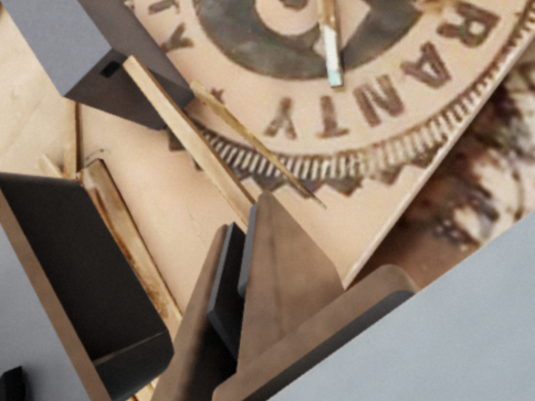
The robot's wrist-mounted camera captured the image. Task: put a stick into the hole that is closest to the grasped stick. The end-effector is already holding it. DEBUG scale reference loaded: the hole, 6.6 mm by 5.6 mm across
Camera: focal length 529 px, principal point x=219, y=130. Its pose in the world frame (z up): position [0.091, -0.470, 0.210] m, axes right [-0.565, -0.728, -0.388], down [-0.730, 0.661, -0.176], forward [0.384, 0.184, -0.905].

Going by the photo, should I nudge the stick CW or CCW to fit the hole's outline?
Nudge it 9.0° CW.
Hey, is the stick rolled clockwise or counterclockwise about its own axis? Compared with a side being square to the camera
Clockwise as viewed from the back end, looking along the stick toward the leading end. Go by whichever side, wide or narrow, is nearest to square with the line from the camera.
counterclockwise
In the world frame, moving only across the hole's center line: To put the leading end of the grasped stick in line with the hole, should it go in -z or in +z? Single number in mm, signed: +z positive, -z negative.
0.8
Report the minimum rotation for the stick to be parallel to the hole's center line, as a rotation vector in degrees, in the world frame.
[0, 12, 1]
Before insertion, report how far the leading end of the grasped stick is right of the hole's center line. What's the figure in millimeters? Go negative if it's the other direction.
6.7
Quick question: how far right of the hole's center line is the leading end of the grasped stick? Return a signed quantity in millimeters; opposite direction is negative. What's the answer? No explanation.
6.7
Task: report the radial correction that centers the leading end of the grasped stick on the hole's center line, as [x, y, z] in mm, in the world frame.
[0.0, 6.7, 0.8]
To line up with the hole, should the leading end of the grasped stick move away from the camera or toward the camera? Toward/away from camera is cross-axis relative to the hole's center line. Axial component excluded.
away
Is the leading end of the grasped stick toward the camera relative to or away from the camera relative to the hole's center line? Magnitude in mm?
1.2 mm toward
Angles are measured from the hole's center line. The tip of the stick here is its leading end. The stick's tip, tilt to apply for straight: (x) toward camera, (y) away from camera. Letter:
y
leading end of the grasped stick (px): x=129, y=60
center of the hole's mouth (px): x=110, y=69
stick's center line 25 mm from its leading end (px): x=177, y=120
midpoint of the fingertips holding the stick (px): x=275, y=249
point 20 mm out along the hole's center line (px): x=141, y=114
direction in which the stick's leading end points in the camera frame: [-0.62, -0.76, 0.19]
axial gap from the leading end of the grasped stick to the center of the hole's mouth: 2.3 mm
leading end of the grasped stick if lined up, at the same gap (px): x=113, y=74
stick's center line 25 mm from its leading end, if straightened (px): x=171, y=117
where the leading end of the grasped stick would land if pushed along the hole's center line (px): x=126, y=55
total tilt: 11.9 degrees
